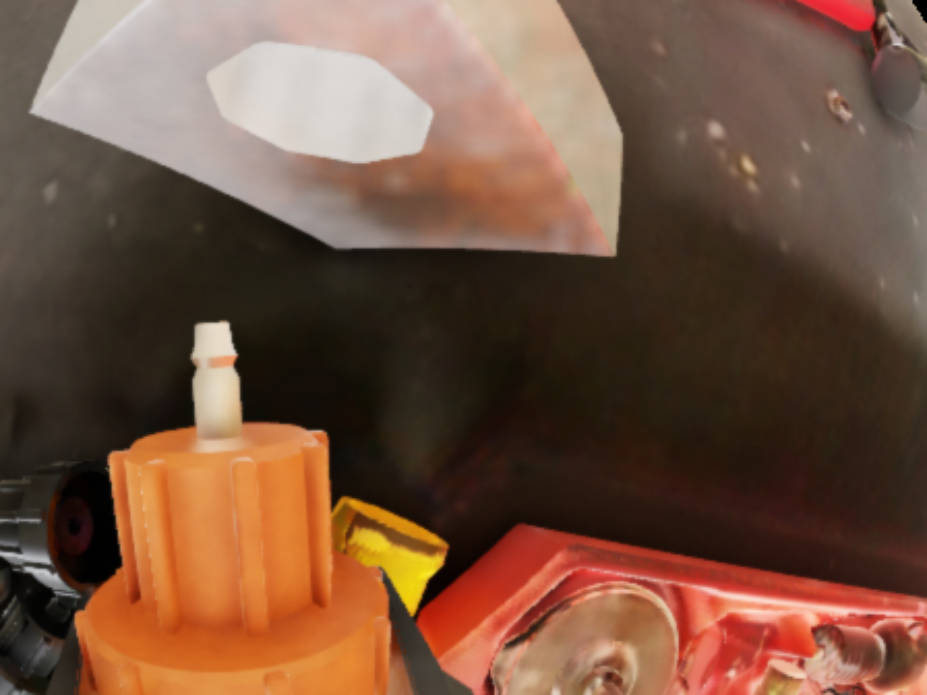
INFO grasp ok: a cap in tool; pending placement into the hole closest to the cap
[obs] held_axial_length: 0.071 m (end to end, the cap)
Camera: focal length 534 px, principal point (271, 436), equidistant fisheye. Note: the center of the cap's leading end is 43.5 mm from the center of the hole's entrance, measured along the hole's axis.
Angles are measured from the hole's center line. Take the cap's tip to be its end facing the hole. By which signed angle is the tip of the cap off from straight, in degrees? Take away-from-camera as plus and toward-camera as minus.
-3°
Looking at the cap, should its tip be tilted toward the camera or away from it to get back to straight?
away
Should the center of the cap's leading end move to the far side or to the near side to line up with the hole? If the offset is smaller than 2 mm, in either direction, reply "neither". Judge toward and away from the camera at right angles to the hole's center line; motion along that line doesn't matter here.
Near side
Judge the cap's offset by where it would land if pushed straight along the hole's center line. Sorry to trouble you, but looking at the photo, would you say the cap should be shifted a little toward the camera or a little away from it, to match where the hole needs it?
toward
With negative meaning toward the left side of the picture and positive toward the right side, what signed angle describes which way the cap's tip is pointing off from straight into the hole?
-17°
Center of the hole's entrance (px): (318, 110)
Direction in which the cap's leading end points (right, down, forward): [-0.06, -0.99, -0.16]
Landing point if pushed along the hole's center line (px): (266, 113)
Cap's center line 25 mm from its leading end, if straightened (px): (182, 457)
